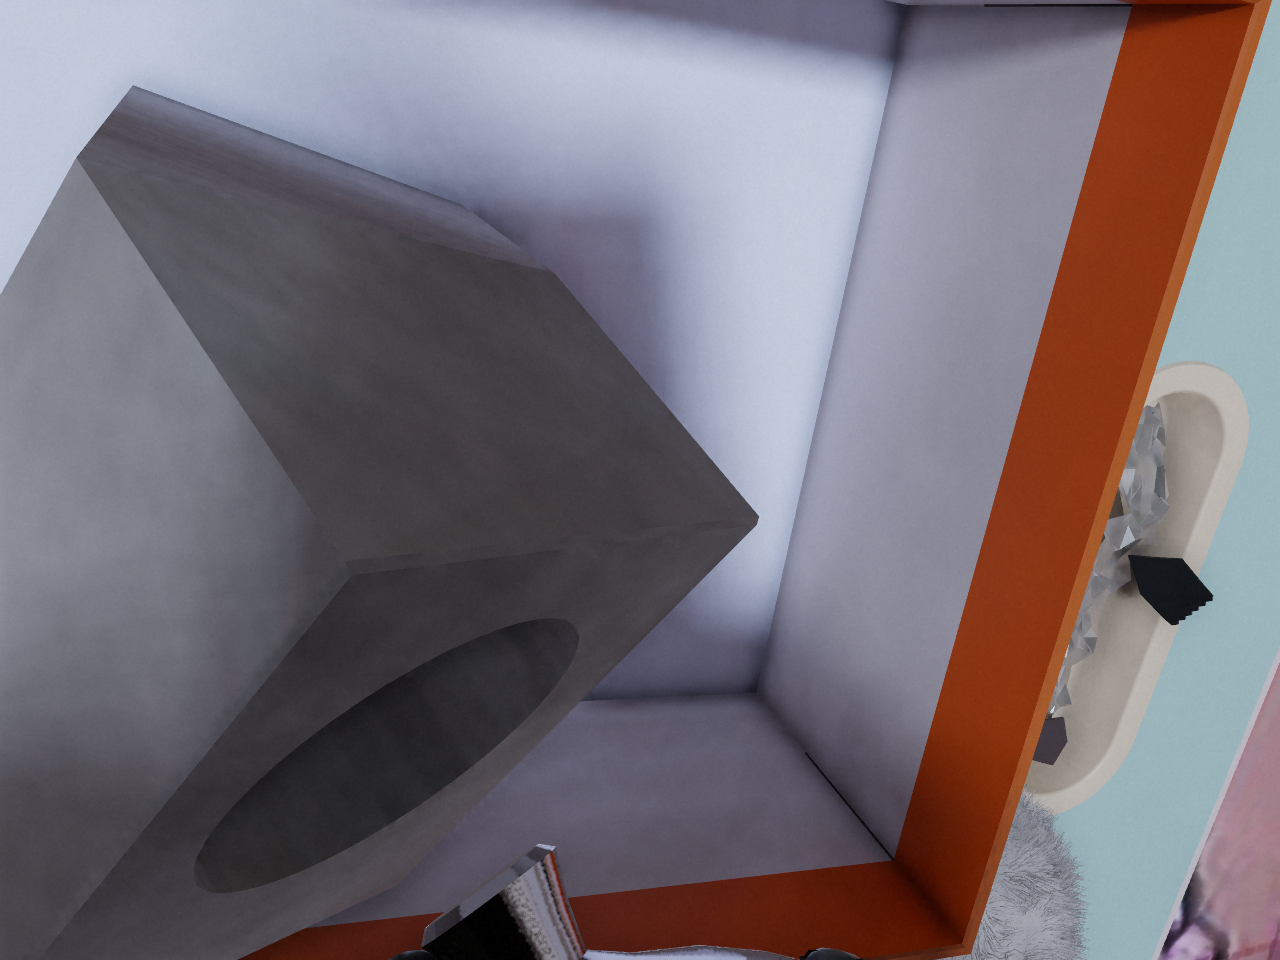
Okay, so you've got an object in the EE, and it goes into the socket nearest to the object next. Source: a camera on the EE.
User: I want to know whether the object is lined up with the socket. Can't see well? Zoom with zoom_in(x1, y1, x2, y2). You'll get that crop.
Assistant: zoom_in(0, 220, 740, 960)
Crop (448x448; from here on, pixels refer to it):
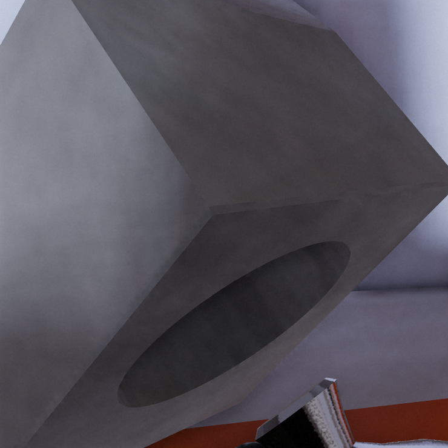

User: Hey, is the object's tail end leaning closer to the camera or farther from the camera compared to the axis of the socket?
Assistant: Farther

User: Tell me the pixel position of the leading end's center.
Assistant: [292, 402]

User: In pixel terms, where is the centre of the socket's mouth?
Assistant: [243, 325]

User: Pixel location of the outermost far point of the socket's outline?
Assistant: [259, 350]

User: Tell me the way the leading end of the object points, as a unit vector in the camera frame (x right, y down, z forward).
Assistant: [-0.58, -0.80, 0.18]

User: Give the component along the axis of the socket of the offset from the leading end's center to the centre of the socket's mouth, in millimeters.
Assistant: 12.2 mm

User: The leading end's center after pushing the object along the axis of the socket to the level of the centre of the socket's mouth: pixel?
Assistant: [244, 328]

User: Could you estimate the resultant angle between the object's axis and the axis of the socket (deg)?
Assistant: 10°
